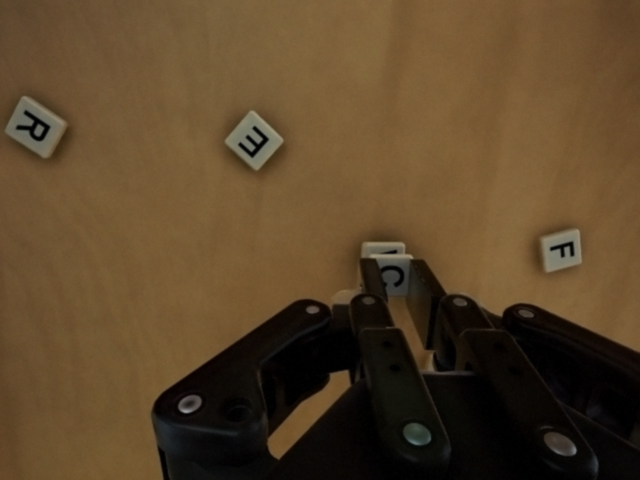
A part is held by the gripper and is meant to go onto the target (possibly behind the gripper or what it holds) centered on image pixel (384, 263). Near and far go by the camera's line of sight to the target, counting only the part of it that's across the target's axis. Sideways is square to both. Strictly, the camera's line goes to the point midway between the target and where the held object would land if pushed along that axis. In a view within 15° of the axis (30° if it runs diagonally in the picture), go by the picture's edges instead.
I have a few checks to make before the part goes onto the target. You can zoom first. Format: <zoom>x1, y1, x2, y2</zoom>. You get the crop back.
<zoom>320, 220, 420, 320</zoom>
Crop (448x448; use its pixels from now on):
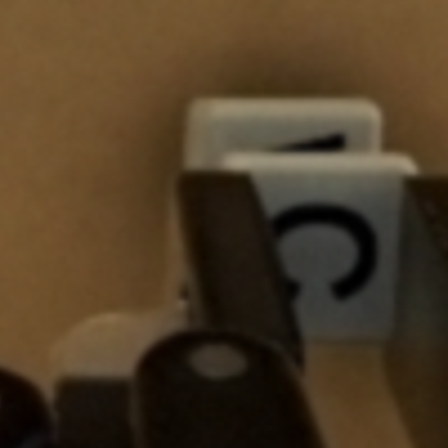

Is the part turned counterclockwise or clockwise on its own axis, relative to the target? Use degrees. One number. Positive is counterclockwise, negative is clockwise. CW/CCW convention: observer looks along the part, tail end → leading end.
0
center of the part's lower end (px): (309,241)
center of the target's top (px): (289,193)
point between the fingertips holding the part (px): (310,261)
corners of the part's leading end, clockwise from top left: (218,149), (412,151), (398,330), (210,328)
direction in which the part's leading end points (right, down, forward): [0.00, -0.27, 0.96]
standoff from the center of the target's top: 12.5 mm
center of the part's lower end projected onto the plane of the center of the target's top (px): (285,194)
